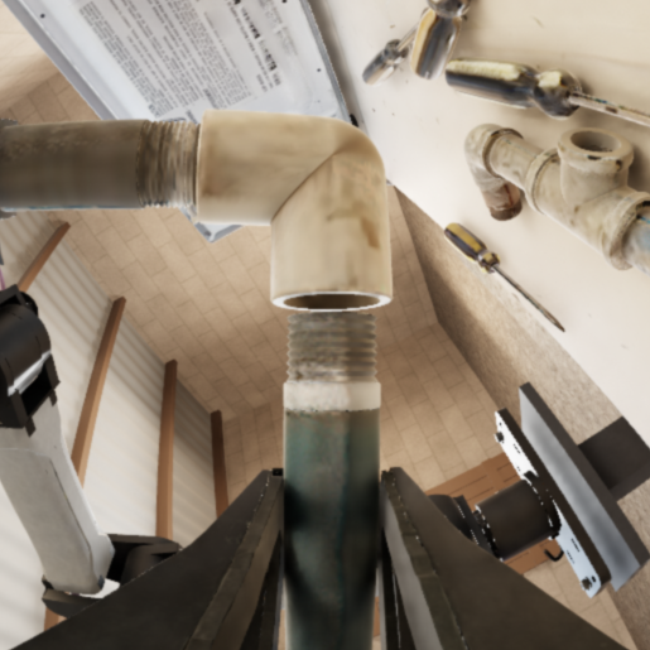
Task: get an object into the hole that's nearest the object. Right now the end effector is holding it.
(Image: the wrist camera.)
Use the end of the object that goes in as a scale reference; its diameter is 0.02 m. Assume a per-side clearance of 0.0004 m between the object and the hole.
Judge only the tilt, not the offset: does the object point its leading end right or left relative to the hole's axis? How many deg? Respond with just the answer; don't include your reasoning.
1° right
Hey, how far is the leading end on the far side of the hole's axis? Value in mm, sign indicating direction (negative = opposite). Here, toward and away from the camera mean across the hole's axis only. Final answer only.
0
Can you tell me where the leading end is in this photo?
(331, 317)
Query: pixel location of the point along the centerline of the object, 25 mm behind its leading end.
(331, 430)
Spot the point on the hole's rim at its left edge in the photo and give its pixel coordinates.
(284, 303)
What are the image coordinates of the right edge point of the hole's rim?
(378, 301)
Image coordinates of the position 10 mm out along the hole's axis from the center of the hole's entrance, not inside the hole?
(332, 347)
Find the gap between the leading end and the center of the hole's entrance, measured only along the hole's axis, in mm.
3
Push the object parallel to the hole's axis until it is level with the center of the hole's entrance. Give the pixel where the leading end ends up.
(331, 302)
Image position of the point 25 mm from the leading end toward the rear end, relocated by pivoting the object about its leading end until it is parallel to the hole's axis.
(333, 430)
